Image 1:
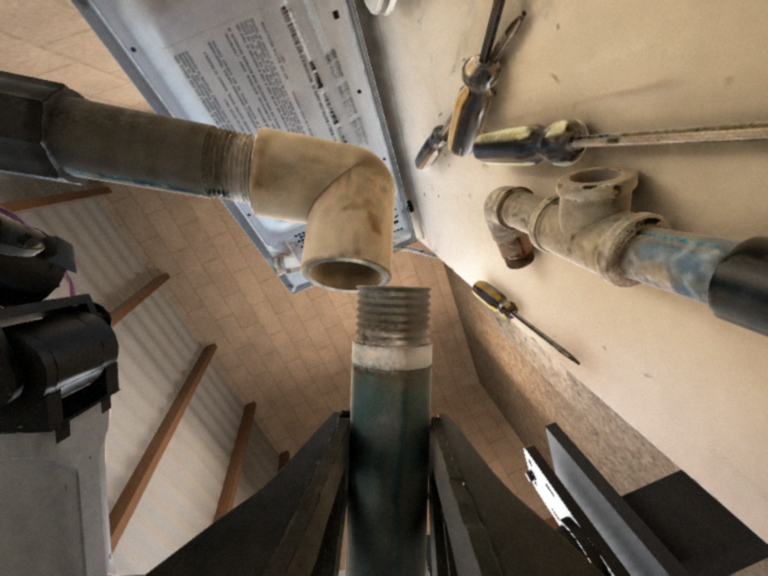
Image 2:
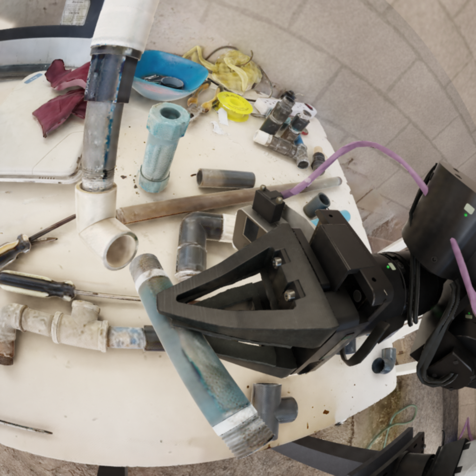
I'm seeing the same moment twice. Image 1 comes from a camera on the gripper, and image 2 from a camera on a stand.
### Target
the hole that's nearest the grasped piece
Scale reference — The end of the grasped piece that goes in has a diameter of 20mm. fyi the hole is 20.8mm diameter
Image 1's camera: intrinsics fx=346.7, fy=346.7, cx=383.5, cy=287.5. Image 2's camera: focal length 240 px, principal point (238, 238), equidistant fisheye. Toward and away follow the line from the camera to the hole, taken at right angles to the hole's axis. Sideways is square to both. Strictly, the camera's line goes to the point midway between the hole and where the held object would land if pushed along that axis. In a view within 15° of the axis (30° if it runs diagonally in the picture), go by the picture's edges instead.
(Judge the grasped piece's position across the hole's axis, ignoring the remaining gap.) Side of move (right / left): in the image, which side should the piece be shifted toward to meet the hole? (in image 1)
Left

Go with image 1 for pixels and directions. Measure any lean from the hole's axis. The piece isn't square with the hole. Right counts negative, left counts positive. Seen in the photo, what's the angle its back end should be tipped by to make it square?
2°

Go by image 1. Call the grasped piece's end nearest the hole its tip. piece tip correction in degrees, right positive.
2

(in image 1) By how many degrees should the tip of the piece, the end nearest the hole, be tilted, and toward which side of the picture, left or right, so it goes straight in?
2° to the right

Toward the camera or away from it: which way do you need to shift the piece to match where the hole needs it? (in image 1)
Away

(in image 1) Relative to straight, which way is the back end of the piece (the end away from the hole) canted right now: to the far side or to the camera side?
Far side

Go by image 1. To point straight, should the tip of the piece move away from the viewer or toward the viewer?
away
